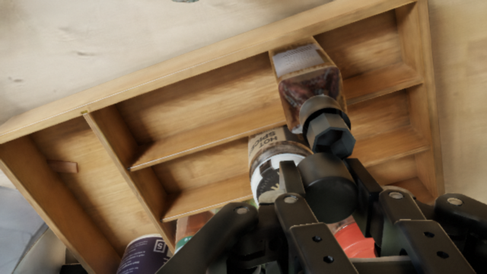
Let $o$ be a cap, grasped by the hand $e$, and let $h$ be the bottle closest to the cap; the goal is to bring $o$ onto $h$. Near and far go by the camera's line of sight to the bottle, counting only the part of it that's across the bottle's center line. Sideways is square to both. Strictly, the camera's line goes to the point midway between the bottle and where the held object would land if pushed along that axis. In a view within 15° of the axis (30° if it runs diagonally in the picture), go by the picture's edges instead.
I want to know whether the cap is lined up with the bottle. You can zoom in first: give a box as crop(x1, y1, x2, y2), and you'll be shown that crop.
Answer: crop(250, 120, 380, 250)
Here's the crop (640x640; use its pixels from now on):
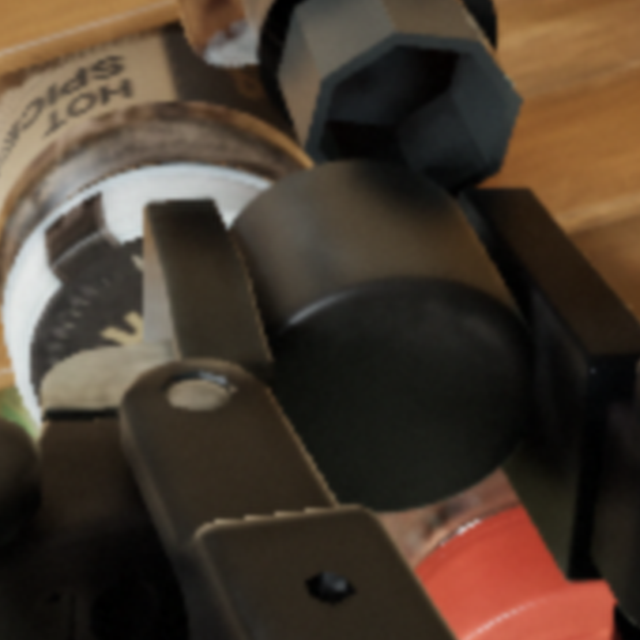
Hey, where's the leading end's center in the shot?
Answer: (342, 270)
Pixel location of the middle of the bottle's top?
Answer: (412, 126)
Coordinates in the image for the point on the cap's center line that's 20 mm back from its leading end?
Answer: (391, 402)
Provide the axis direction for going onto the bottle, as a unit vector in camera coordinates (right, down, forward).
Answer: [-0.01, -0.48, 0.88]
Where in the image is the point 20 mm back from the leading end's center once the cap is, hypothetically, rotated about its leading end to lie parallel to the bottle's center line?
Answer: (388, 401)
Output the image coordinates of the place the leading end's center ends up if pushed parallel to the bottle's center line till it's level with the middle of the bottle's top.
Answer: (328, 229)
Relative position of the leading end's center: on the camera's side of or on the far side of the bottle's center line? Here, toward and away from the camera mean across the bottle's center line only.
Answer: Far side
